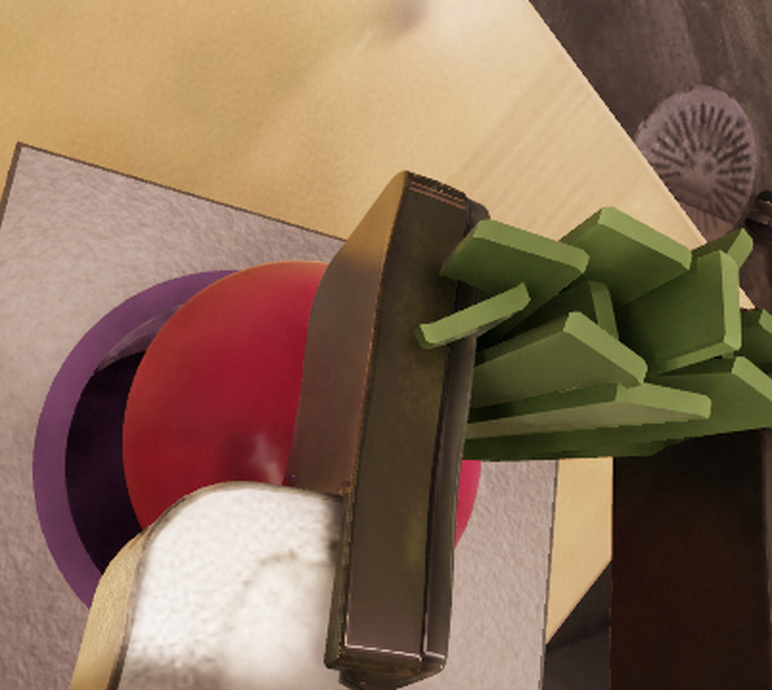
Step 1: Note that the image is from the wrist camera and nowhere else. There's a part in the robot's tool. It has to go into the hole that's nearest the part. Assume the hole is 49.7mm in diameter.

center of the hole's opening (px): (250, 461)
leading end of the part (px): (315, 442)
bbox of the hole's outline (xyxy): [65, 295, 406, 640]
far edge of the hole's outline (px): (394, 404)
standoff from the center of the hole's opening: 17.9 mm
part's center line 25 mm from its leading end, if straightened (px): (395, 410)
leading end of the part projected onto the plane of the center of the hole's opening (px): (272, 458)
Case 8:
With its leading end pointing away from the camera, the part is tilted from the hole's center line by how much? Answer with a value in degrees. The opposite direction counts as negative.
0
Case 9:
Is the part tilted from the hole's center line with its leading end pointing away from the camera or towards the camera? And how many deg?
0 degrees
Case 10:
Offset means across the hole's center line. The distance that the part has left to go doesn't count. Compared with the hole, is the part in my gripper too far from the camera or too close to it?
It's too far from the camera.
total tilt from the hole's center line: 1 degree
